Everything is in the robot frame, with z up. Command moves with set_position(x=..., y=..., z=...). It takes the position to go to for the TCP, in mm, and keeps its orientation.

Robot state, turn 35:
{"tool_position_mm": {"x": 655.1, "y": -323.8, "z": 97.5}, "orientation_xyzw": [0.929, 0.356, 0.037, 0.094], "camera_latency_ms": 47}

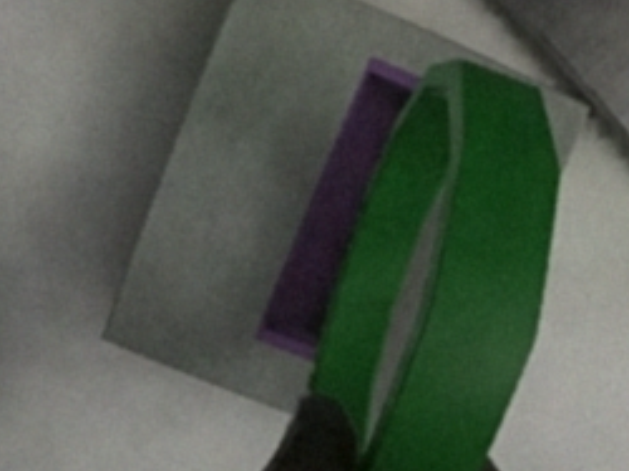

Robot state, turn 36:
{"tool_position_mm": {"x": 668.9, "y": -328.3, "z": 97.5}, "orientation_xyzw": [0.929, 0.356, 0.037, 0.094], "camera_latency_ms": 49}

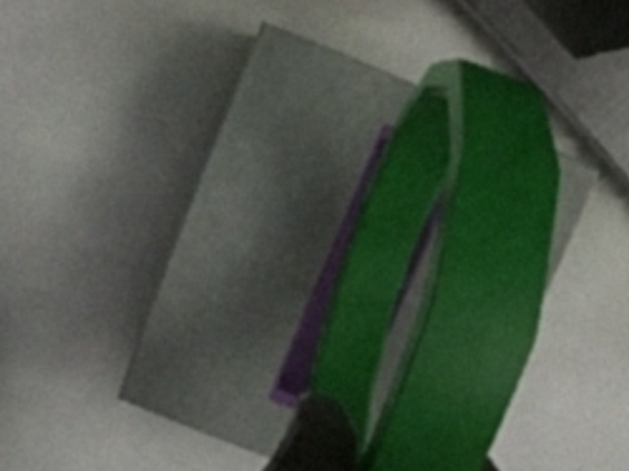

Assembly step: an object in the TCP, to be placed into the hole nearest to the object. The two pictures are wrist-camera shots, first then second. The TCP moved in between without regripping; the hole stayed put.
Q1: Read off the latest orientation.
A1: [0.929, 0.356, 0.037, 0.094]

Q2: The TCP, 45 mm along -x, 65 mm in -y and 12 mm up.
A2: set_position(x=623.9, y=-393.3, z=109.5)
